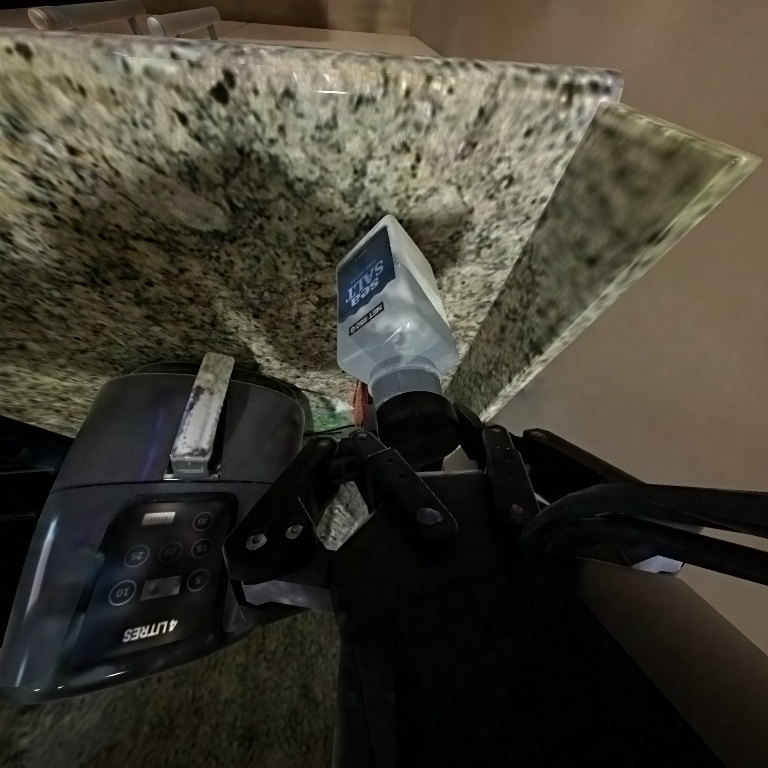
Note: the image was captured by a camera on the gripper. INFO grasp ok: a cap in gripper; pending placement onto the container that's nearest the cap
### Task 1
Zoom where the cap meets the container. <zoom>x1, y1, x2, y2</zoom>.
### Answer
<zoom>340, 330, 490, 480</zoom>
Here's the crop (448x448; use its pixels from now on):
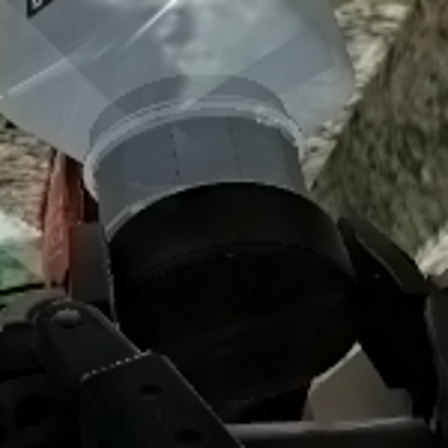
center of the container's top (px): [205, 232]
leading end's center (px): [221, 266]
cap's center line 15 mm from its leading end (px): [231, 322]
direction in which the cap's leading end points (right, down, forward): [-0.06, -0.68, 0.73]
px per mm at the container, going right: 4.3
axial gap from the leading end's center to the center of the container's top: 9.0 mm
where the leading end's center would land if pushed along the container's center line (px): [214, 231]
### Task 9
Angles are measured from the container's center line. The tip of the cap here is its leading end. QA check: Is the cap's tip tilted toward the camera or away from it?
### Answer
The tip is tilted 16° away from the camera.
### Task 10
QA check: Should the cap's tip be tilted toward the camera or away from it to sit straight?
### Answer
The tip should be tilted 16° toward the camera.
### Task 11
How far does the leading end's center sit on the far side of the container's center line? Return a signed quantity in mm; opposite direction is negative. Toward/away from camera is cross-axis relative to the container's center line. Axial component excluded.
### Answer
0.0
